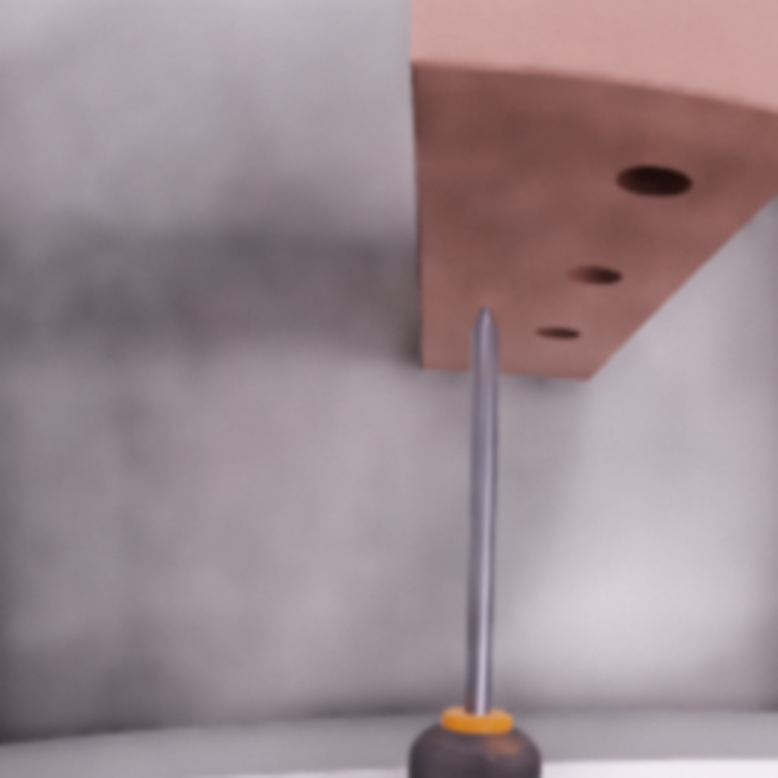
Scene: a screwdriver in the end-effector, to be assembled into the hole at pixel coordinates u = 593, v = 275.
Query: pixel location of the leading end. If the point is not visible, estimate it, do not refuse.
(485, 308)
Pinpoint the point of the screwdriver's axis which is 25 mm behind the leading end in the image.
(483, 451)
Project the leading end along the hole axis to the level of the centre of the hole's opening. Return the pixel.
(486, 267)
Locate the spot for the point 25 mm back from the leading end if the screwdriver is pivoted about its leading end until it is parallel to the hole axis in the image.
(481, 451)
